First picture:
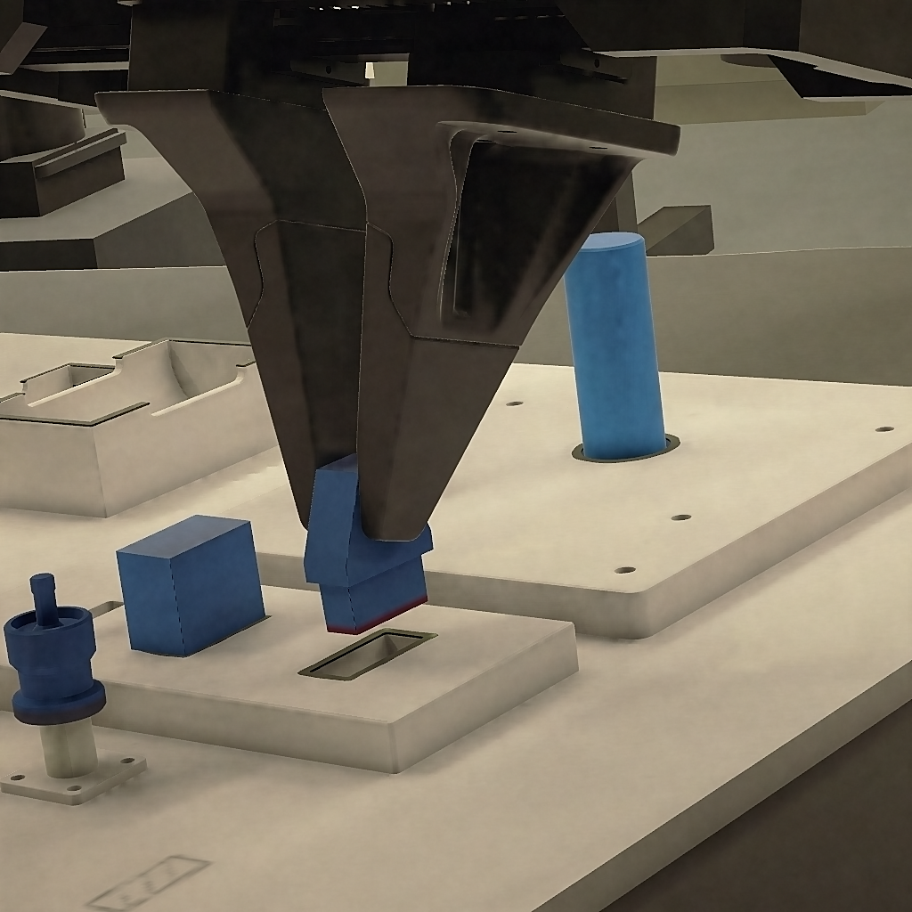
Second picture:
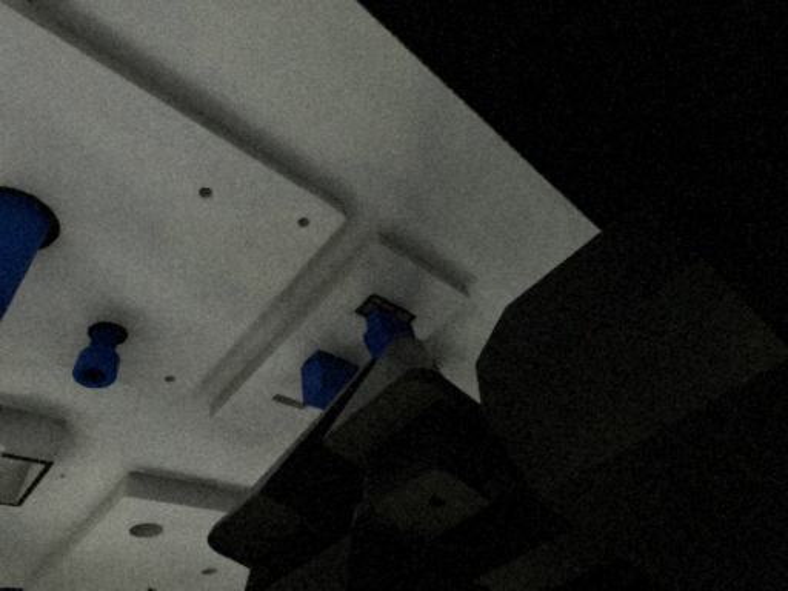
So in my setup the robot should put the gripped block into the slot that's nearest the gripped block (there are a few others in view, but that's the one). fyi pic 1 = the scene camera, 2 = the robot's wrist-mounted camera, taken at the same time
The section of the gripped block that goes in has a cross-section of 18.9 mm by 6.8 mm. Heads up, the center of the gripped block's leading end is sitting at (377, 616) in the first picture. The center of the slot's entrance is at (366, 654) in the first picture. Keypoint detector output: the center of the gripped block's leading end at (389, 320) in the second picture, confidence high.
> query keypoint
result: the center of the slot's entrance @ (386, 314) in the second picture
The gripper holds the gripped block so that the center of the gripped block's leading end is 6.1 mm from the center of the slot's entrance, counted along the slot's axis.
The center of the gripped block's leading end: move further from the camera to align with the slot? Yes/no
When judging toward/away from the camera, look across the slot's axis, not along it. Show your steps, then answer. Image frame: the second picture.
The second picture: leading end at (389, 320), slot at (386, 314)
The first picture: leading end at (377, 616), slot at (366, 654)
Let g be the gap along the axis, d the offset away from the second picture's camera, and s the offset to the right in the second picture
s ≈ 0.3 mm
In the second picture it looks 2.6 mm out along the axis: 0.72 g + 0.69 d = 2.6
In the first picture it looks 2.6 mm across the axis (right is positive): -0.98 d + 0.19 s = 2.6
Solving: g = 6.1 mm, d = -2.6 mm
Answer: Yes
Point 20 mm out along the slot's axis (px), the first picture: (351, 538)
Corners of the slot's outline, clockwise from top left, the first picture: (307, 671), (385, 631), (425, 636), (347, 677)
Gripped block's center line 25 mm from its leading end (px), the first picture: (356, 470)
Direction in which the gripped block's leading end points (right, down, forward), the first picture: [0.13, 0.96, 0.24]
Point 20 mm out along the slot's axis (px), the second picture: (396, 352)
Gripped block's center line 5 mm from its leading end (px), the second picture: (391, 330)
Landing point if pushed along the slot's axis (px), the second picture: (386, 309)
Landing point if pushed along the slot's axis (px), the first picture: (382, 651)
